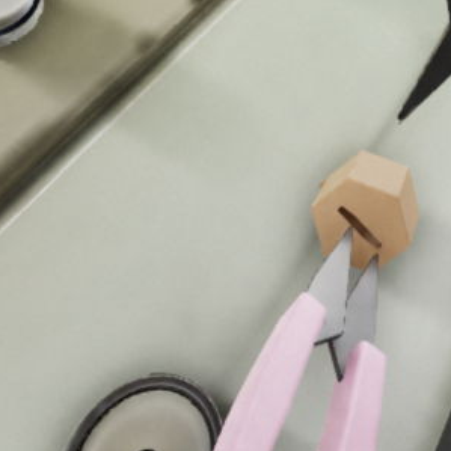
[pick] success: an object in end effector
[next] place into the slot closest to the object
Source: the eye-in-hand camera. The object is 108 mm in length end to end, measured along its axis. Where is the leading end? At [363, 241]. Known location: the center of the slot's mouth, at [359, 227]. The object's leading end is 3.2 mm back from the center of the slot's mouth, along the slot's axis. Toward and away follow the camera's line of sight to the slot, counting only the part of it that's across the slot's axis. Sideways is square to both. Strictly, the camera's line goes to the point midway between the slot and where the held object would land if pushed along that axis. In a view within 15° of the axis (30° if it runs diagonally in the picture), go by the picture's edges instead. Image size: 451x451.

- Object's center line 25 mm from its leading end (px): [342, 307]
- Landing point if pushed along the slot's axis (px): [366, 233]
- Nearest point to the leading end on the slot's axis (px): [356, 235]

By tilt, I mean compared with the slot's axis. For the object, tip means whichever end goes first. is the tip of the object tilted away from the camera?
yes

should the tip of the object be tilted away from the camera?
no

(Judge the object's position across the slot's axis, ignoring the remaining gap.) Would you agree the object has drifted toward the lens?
No

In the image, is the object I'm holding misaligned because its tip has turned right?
No

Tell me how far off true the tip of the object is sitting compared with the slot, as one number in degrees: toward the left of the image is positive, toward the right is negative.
2°

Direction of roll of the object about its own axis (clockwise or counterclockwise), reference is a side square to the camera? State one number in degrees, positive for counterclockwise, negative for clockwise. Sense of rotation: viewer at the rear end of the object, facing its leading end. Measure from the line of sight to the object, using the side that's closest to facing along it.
-30
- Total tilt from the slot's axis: 7°
